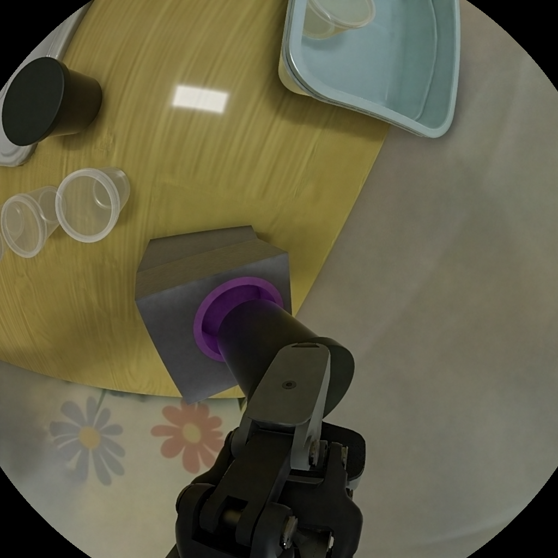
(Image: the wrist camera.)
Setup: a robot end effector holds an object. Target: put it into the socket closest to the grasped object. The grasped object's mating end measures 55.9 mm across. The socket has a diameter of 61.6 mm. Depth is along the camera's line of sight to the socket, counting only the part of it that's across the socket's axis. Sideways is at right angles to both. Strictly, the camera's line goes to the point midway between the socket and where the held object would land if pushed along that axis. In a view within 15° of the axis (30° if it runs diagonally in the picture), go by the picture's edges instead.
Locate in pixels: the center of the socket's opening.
[241, 323]
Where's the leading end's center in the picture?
[252, 332]
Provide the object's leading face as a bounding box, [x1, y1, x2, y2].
[216, 298, 284, 362]
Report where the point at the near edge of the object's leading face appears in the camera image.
[232, 307]
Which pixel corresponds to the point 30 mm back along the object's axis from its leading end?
[270, 354]
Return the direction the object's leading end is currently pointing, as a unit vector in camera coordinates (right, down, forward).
[-0.49, -0.28, 0.83]
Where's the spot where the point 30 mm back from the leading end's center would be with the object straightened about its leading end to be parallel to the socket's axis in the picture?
[272, 356]
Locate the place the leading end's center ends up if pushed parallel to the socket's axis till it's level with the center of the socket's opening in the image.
[248, 328]
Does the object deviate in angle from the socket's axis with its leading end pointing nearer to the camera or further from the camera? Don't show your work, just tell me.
further
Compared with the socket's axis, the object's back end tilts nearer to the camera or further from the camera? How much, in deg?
nearer, 5 degrees
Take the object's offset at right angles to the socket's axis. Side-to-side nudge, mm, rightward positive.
-1.7 mm
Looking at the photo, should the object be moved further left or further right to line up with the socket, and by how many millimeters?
Further left, 1.7 mm
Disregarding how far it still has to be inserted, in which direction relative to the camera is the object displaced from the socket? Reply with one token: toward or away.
away
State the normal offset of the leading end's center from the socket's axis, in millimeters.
8.1 mm
